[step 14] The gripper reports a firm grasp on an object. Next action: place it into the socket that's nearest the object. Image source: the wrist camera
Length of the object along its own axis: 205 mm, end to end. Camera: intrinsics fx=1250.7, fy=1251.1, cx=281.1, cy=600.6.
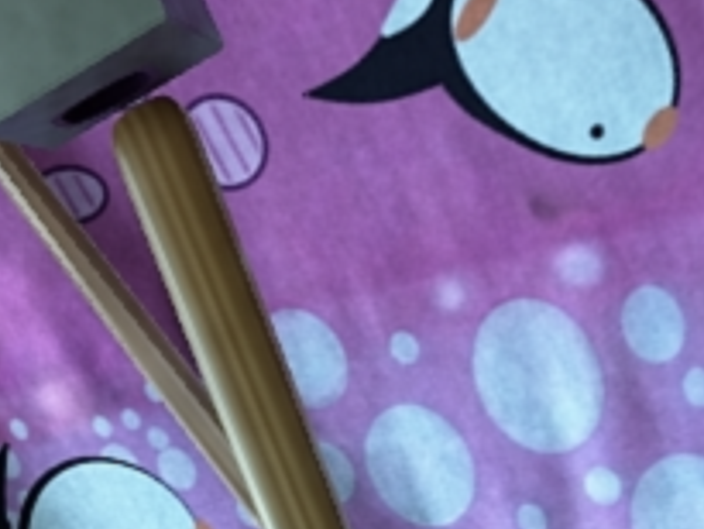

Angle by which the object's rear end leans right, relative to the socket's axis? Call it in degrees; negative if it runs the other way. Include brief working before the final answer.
Leading end at (143, 109)
50 mm back along its center line: (293, 488)
If it were straight, that would be at (312, 481)
The difference has a component of 21.1 px left
At about 7.99 px/mm, that's 21.1 / 7.99 = 2.6 mm
Its rear end leans asin(2.6 / 50) = 3° that way, so its leading end points right
Answer: -3
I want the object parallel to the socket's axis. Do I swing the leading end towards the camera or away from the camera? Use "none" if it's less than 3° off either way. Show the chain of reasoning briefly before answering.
If it were straight, the object would be seen about 76° from end-on
It's seen about 68° from end-on
Its rear end leans 76 - 68 = 8° towards the camera, so its leading end points away from the camera
Answer: Towards
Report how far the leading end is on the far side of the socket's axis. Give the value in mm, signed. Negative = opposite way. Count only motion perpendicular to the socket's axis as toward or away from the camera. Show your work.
Leading end at (143, 109), socket at (107, 98)
Gap along the axis ≈ 1.7 mm
Pushed straight in, it lands at (137, 96)
Its miss has a component of 11.9 px away from the camera
Scale that way ≈ 2.36 px/mm
Offset = 11.9 / 2.36 = 5.0 mm
Answer: 5.0
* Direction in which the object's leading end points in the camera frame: [-0.37, -0.93, 0.00]
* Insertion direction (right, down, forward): [-0.42, -0.90, -0.13]
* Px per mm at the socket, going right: 8.4
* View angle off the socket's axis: 75°
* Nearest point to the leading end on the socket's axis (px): (113, 111)
